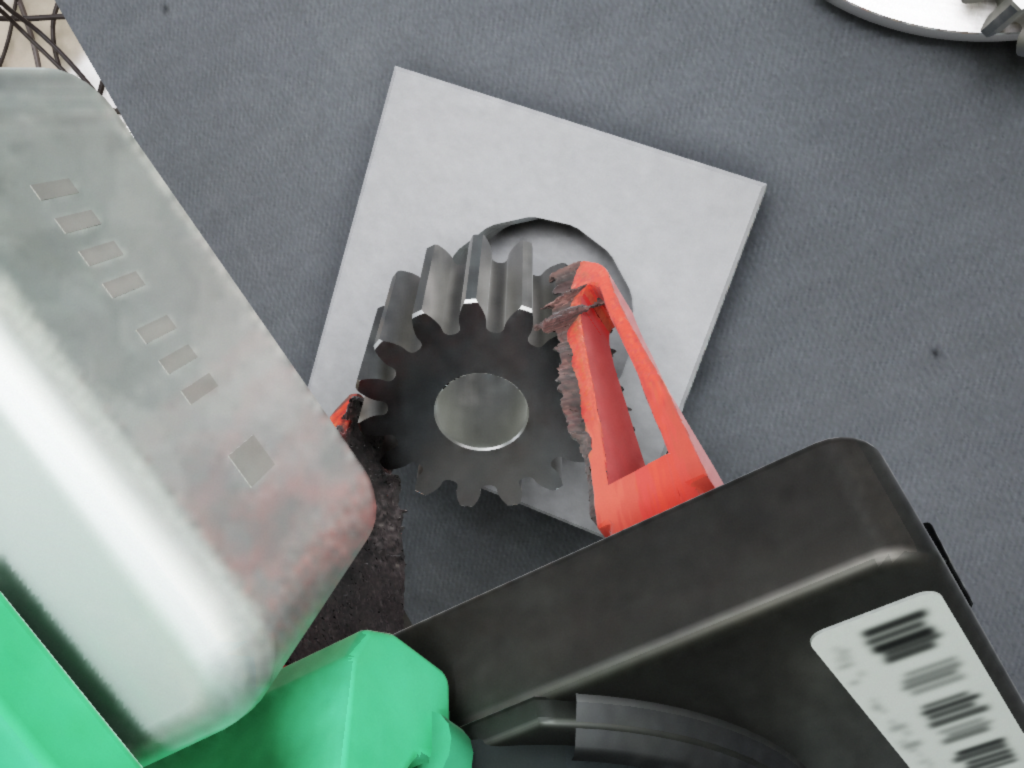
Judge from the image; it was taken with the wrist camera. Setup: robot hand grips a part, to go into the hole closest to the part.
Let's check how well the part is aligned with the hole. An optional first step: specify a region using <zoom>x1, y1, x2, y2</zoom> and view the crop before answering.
<zoom>380, 110, 800, 530</zoom>
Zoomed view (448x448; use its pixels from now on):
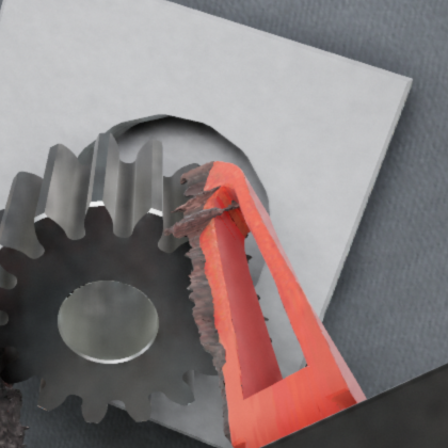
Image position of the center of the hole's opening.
(160, 227)
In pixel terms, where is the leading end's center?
(114, 241)
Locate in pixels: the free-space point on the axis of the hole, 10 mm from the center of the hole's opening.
(149, 232)
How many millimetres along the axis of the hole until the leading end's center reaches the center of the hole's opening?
Unclear from nearly end-on: roughly 20 to 42 mm. A look from the side would settle it.
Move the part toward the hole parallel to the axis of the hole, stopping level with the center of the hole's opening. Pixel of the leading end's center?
(160, 223)
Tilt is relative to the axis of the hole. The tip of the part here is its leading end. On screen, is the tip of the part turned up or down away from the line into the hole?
up
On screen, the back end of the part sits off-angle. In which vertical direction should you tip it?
Up
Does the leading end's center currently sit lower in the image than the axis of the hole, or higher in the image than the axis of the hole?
higher
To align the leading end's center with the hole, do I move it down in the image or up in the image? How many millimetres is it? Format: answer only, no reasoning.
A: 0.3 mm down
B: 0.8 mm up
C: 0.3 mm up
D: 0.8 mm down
D
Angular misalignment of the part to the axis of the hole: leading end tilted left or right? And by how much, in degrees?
left, 13°
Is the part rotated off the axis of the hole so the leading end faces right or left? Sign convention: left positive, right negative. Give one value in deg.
13
